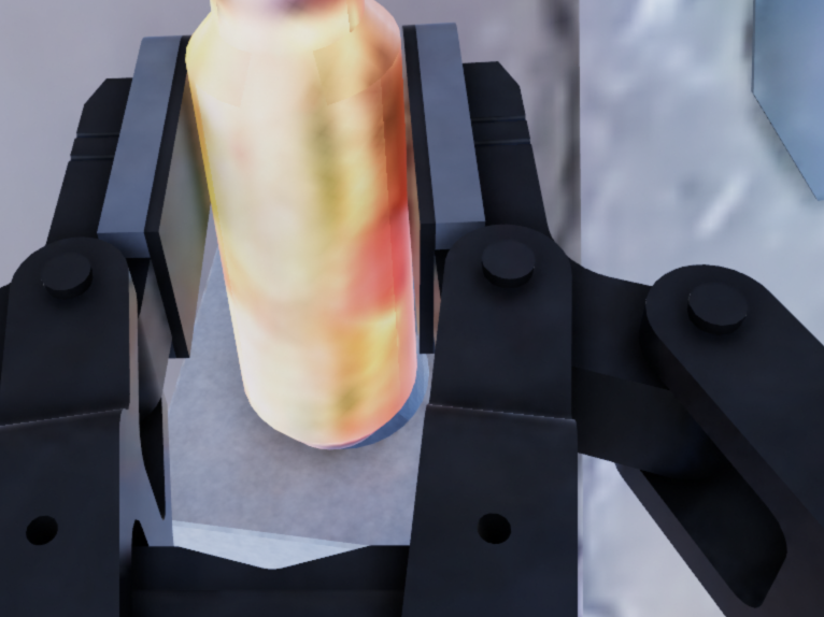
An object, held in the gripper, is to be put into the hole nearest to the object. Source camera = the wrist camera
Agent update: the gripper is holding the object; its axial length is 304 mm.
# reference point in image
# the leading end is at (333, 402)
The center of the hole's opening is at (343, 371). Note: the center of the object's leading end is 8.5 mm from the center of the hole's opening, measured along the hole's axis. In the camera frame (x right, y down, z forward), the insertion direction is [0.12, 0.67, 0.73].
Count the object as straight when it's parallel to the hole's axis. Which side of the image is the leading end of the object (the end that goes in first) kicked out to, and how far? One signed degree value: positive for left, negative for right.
2°

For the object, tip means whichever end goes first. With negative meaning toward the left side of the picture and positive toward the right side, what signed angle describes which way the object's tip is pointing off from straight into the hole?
-2°

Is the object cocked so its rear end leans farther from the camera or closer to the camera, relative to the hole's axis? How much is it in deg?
farther, 4°

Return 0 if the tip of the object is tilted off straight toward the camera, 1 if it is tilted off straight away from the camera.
0

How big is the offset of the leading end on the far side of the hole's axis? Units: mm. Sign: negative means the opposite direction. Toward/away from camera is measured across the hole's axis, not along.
-11.6

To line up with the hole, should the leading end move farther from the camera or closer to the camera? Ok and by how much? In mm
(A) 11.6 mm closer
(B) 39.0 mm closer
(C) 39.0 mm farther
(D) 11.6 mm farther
D

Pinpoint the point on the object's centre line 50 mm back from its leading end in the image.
(309, 178)

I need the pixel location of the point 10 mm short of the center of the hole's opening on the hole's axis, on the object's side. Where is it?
(339, 339)

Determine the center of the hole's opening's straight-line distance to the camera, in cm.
19.7 cm

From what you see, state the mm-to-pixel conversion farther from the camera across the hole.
4.7

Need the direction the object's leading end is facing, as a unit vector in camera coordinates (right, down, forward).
[0.10, 0.73, 0.68]

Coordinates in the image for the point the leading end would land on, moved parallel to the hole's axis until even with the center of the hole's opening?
(337, 429)

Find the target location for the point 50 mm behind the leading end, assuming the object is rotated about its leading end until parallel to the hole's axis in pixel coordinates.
(302, 197)
